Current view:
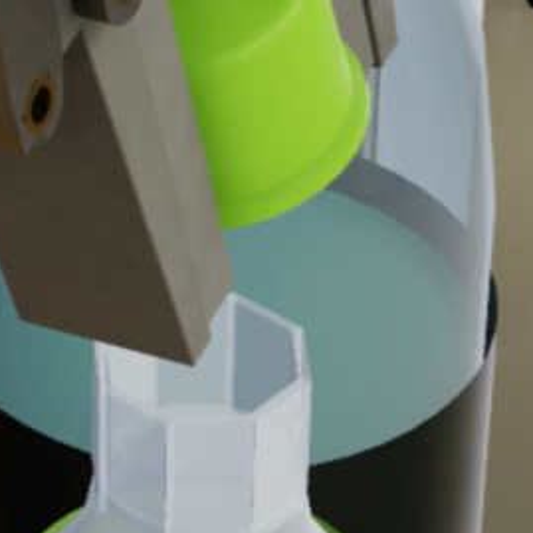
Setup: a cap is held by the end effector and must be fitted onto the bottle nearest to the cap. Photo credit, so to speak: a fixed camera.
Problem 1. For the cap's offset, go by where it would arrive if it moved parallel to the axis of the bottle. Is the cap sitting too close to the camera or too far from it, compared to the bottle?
Too close
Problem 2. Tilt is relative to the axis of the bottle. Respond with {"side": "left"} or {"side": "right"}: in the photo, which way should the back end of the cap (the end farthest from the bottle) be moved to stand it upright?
{"side": "right"}
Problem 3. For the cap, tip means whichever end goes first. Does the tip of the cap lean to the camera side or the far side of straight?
It leans to the far side, by 9°.
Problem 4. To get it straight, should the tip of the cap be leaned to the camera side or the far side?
Lean it 9° to the camera side.
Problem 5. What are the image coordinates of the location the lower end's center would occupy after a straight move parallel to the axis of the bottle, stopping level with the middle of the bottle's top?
[218, 391]
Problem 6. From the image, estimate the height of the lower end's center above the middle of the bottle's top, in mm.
38 mm
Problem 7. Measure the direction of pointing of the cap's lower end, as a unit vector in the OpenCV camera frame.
[0.23, 0.67, 0.71]
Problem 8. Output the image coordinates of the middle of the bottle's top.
[202, 357]
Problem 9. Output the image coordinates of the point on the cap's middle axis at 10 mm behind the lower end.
[208, 64]
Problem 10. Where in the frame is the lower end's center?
[228, 127]
